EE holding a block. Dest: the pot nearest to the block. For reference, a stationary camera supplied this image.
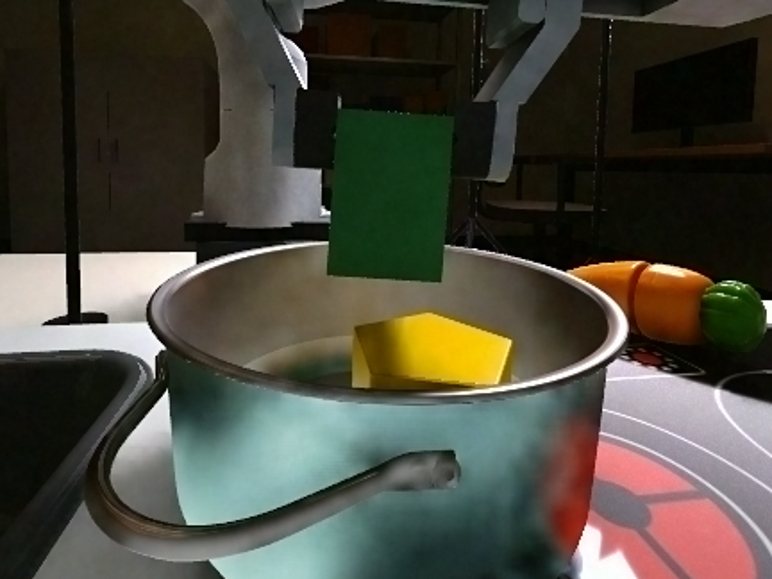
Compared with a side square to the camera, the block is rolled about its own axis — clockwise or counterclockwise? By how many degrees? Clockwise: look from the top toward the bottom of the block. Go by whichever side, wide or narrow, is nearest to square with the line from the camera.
5 degrees counterclockwise
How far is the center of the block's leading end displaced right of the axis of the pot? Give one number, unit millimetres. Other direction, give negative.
-0.7
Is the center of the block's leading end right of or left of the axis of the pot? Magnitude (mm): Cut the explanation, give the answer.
0.7 mm left
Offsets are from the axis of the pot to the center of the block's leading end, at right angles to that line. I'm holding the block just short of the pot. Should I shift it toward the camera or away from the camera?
I should shift it away from the camera.
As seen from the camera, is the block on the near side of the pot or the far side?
near
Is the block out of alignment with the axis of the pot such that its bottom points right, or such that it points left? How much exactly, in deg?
3 degrees left
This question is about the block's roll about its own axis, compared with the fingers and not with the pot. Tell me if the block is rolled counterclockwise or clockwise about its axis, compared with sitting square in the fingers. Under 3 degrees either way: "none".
none
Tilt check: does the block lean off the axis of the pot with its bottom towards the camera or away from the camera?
Towards
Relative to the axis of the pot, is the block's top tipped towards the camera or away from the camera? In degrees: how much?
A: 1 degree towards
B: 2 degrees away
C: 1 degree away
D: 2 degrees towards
B
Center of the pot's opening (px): x=380, y=278
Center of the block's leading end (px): x=378, y=261
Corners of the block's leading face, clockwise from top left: x=332, y=246, x=414, y=252, x=441, y=282, x=326, y=275
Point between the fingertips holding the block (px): x=387, y=178
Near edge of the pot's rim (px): x=379, y=385
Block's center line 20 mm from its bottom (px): x=383, y=188
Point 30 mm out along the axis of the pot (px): x=382, y=175
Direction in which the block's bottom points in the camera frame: [-0.07, 1.00, 0.03]
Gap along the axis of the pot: 6.6 mm
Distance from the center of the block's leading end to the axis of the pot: 7.4 mm
